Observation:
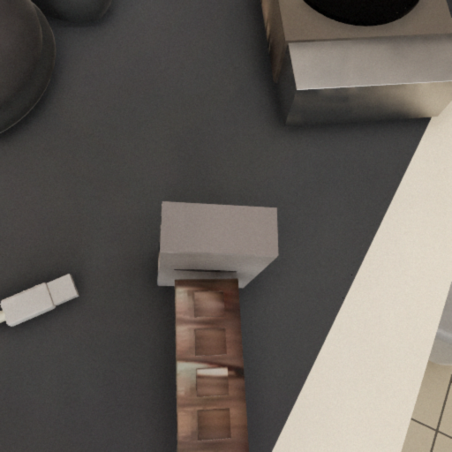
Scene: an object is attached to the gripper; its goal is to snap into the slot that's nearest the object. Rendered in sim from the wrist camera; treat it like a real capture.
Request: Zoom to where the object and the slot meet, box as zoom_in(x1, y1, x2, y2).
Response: zoom_in(90, 202, 340, 452)
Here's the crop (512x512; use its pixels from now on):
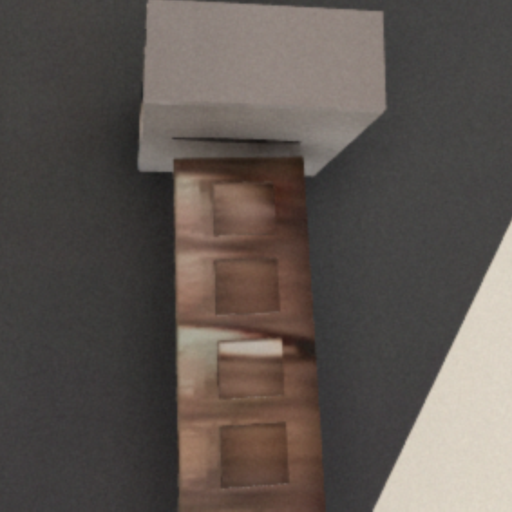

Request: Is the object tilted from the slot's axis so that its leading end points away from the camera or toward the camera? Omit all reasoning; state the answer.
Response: away
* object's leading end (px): (238, 157)
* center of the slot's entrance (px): (238, 140)
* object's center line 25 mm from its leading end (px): (243, 276)
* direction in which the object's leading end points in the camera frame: [-0.05, -0.94, 0.33]
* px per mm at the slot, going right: 4.6
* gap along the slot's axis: 4 mm
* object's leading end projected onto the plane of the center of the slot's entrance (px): (239, 140)
